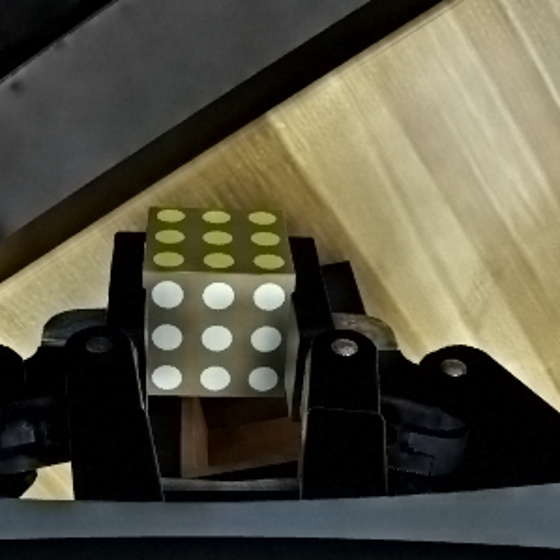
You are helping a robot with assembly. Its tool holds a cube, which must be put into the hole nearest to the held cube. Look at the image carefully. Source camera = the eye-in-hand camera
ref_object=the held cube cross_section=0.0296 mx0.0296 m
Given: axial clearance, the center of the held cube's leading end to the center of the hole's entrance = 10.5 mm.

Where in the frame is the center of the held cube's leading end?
(212, 358)
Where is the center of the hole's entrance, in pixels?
(270, 405)
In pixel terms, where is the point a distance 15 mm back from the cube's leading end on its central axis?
(215, 299)
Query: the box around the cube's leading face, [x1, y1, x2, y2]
[142, 321, 286, 398]
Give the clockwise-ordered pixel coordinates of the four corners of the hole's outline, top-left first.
(191, 373), (336, 347), (360, 440), (193, 469)
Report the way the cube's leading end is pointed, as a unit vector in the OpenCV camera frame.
[-0.06, 0.93, 0.37]
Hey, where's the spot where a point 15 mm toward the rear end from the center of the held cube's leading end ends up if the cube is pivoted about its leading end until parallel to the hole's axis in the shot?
(199, 300)
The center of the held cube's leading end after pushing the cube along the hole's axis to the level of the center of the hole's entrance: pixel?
(221, 395)
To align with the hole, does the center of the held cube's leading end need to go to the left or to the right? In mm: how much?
10 mm right
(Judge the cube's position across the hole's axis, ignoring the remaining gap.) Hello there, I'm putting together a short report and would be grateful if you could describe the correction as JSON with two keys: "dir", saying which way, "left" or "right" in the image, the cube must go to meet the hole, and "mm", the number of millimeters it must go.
{"dir": "right", "mm": 10}
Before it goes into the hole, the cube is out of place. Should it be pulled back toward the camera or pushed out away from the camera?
Pulled back
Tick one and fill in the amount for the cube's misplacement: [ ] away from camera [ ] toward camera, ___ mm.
Away from camera, 7 mm
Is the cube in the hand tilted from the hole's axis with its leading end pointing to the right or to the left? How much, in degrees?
12.8° left
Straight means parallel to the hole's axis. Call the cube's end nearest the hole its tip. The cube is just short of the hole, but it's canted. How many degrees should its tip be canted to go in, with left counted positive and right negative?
-12.8°
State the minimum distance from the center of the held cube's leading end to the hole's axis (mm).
12
